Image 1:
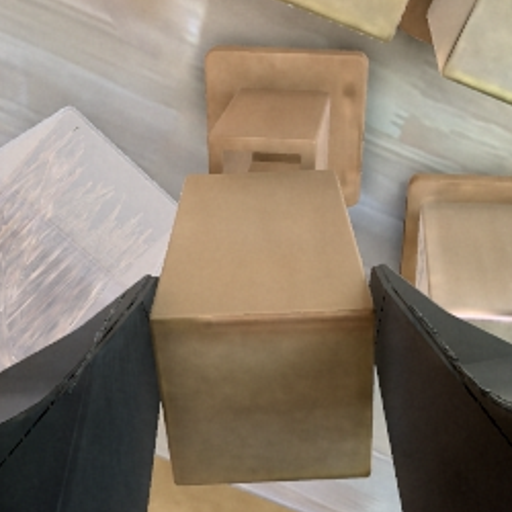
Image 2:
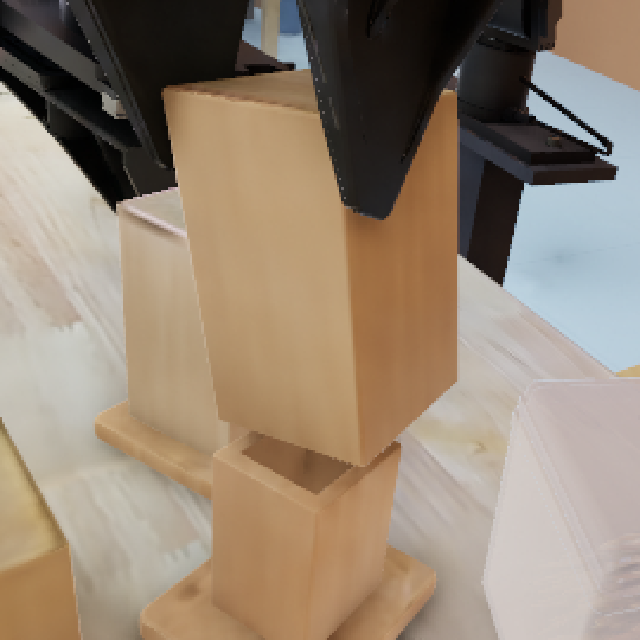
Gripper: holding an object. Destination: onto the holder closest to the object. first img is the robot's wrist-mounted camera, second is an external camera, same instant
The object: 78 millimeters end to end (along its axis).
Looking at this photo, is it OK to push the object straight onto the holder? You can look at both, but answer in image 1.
Not yet. Swing the object's back end 8° left and 5° away from the camera, pivoting on its leading end. Turn it 3° clockwise, as seen from its back end. Move the object 6.0 mm left and 12.1 mm toward the camera. Then guide it straight on.

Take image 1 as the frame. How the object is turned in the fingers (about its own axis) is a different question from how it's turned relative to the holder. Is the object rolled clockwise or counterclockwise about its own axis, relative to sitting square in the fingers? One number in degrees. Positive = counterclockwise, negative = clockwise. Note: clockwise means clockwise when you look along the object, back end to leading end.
0
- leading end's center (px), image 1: (264, 240)
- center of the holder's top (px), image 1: (261, 188)
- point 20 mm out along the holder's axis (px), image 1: (250, 217)
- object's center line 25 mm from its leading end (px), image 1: (265, 280)
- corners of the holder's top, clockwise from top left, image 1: (205, 134), (317, 140), (314, 240), (210, 233)
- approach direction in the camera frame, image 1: [0.12, -0.50, 0.86]
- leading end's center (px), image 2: (346, 398)
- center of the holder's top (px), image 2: (312, 448)
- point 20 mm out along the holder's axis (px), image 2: (318, 382)
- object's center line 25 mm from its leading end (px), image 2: (339, 311)
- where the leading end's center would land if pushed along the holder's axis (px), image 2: (344, 419)
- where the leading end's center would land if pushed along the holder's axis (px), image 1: (267, 230)

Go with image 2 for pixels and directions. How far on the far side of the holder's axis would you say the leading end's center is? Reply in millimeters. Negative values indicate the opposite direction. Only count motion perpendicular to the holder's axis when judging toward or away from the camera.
11.7

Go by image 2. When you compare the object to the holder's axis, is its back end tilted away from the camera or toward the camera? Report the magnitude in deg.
away, 4°
